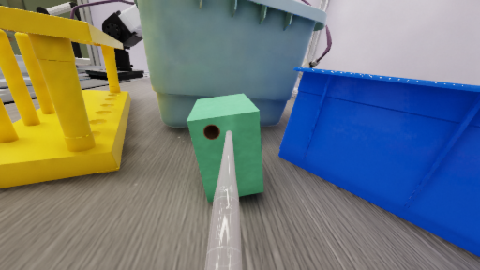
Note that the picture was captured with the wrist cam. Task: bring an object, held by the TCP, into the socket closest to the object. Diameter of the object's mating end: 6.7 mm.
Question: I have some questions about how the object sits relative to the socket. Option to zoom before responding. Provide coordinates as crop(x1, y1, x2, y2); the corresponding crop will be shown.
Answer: crop(200, 100, 300, 200)
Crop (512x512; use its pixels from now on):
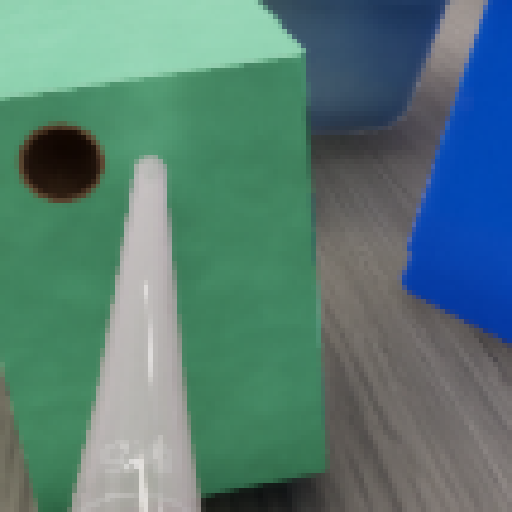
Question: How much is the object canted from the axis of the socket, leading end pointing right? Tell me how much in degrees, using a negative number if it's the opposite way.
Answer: +6
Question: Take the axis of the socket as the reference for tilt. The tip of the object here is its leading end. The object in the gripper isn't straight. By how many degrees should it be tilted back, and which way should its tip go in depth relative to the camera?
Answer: 3°, tip away from the camera
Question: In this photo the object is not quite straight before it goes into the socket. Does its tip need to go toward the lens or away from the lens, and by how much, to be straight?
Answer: Away from the lens, 3°
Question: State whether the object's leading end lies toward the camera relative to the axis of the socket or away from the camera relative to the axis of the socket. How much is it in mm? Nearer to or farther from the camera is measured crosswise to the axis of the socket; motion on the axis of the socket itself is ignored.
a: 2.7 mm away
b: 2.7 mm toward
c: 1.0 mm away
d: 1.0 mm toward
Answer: c
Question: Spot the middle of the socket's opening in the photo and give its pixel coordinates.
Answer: (61, 163)
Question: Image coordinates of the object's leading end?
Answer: (150, 169)
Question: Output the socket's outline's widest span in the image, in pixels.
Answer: 76 px
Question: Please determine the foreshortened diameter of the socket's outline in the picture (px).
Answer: 69 px
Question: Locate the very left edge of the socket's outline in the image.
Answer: (23, 166)
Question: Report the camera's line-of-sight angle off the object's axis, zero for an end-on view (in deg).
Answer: 27°
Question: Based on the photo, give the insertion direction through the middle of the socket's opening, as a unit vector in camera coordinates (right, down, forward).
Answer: [-0.14, -0.40, 0.90]
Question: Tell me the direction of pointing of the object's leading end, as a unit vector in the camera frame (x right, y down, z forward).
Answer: [-0.04, -0.46, 0.89]
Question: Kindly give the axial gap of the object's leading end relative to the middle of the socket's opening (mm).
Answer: 0.9 mm
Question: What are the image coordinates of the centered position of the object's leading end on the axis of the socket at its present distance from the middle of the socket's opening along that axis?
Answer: (61, 167)
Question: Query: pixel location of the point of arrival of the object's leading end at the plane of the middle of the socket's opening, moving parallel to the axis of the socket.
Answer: (149, 166)
